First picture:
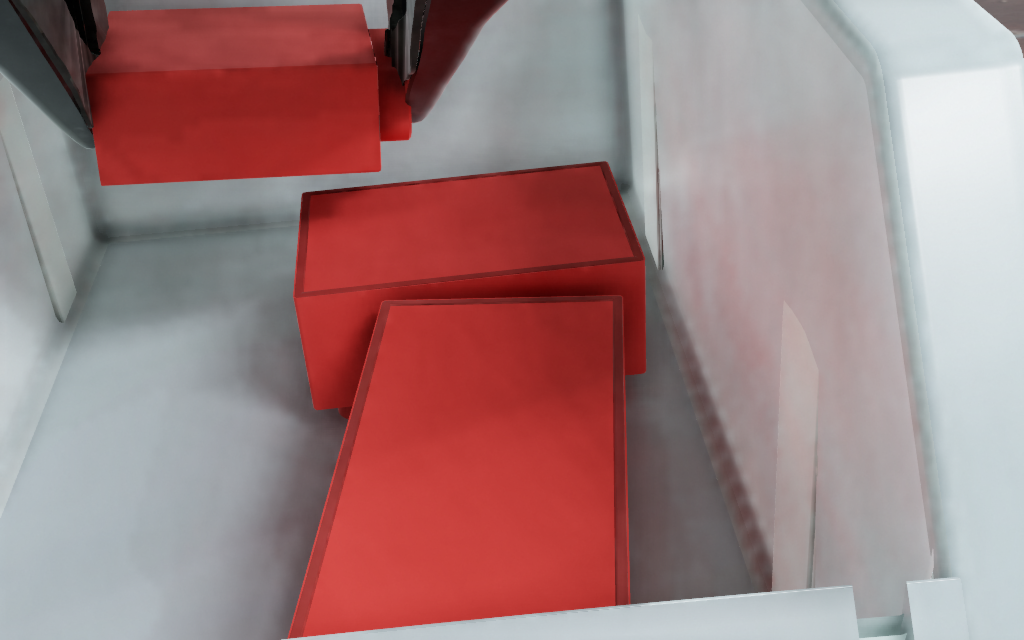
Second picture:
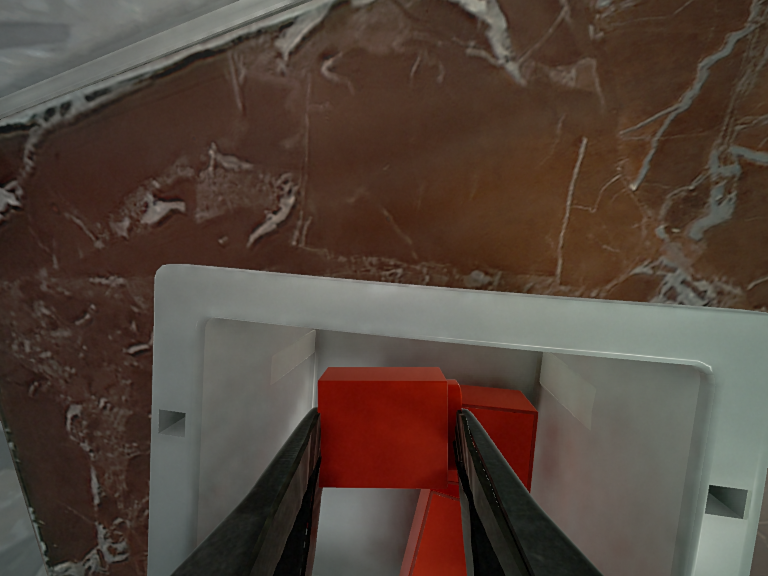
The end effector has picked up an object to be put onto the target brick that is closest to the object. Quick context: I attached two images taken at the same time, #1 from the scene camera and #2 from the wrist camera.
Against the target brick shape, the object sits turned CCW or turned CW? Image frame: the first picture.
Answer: CCW

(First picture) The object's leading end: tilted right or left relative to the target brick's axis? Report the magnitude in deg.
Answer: left, 5°

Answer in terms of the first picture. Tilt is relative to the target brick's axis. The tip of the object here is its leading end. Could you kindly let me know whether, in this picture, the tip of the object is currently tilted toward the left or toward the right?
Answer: The tip is tilted toward the left.

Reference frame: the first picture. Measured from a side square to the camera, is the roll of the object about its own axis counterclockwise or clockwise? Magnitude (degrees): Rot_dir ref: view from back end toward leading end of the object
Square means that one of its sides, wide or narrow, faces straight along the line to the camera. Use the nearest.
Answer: clockwise, 3°

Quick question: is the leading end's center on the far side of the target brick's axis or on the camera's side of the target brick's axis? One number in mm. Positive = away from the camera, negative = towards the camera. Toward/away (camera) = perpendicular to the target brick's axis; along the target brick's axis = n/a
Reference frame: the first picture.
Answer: +16.4

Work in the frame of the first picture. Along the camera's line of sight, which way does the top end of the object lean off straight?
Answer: Away from the camera

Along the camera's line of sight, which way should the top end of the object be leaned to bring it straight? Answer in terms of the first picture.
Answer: Toward the camera

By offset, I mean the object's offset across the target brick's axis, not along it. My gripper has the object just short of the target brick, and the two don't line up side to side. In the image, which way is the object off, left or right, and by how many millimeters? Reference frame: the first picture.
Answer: Left, 29.7 mm

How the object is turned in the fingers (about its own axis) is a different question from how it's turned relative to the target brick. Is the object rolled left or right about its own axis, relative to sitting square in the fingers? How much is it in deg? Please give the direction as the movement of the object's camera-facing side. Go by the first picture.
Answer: left, 1°
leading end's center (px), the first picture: [245, 139]
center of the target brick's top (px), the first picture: [462, 223]
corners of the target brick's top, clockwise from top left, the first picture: [300, 191], [608, 159], [648, 260], [291, 299]
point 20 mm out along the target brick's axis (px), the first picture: [450, 94]
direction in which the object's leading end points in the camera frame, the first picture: [-0.01, 0.88, 0.48]
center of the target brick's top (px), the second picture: [466, 446]
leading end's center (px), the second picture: [383, 412]
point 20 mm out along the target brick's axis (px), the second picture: [477, 484]
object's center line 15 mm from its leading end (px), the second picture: [382, 433]
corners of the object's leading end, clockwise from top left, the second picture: [328, 366], [439, 366], [439, 459], [329, 457]
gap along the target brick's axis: 10.3 mm
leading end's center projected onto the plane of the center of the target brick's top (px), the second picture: [386, 399]
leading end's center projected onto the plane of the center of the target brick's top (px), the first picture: [257, 200]

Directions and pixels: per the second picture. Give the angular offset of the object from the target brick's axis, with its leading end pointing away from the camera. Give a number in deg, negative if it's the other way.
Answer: +3
